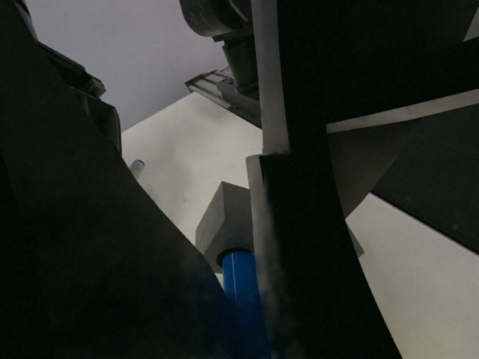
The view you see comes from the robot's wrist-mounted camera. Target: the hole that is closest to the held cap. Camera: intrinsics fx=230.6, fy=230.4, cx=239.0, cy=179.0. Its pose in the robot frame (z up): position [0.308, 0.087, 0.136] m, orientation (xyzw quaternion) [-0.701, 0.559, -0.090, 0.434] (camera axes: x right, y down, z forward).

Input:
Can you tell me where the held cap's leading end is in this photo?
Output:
(239, 259)

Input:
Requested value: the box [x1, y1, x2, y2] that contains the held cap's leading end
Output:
[222, 250, 255, 268]

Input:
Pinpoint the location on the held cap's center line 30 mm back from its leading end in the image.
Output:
(246, 345)

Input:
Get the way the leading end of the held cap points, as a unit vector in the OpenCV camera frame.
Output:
[-0.08, -0.66, 0.74]

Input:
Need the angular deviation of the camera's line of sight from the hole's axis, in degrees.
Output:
57 deg

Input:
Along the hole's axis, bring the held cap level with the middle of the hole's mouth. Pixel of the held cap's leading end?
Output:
(238, 254)

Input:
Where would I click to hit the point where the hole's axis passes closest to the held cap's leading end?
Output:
(235, 264)

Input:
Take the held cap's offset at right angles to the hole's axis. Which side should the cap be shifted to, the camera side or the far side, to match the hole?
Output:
The far side, 2.8 mm.

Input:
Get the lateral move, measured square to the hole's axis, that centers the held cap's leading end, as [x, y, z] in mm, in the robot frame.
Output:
[-1.2, 2.1, -2.2]

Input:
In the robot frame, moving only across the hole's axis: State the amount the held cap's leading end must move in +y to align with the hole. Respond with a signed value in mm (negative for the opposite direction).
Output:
2.1

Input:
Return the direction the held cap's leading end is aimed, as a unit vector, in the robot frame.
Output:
[0.89, 0.44, 0.05]

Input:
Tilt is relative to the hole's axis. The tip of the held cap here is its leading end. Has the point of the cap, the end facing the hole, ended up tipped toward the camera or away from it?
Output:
Toward the camera

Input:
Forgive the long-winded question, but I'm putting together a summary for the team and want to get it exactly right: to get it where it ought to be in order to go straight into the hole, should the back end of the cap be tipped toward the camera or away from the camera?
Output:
Toward

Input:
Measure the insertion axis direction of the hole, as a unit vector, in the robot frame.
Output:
[0.87, 0.49, 0.00]
